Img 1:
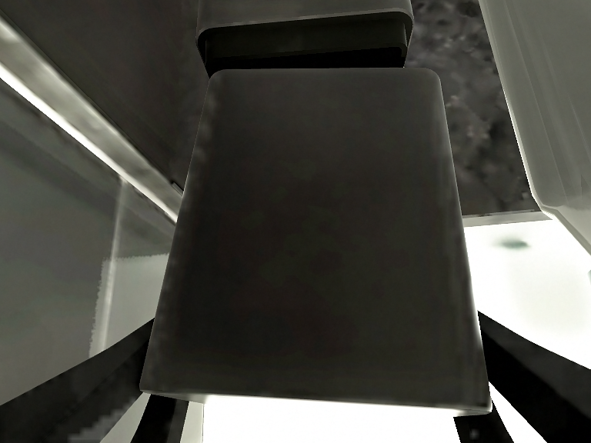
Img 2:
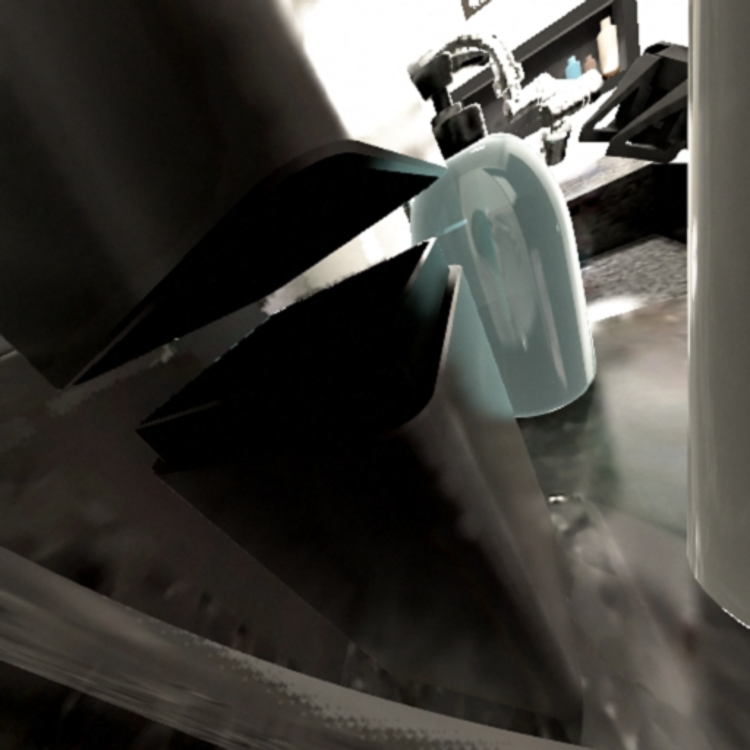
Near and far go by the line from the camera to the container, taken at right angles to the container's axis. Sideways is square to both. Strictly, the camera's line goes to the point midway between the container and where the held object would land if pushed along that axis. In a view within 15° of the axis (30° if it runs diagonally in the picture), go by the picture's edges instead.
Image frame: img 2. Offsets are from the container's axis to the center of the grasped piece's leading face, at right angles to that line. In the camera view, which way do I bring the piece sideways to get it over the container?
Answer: To the left
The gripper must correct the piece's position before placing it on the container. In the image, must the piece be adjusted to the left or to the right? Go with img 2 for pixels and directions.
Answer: To the left
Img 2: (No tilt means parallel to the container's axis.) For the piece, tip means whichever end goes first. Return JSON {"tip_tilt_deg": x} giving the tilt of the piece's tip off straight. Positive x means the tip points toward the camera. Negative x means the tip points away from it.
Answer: {"tip_tilt_deg": 8}
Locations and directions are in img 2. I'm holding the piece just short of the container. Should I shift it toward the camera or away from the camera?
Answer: I should shift it away from the camera.
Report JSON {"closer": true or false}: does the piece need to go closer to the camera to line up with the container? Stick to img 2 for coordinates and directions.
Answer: {"closer": false}
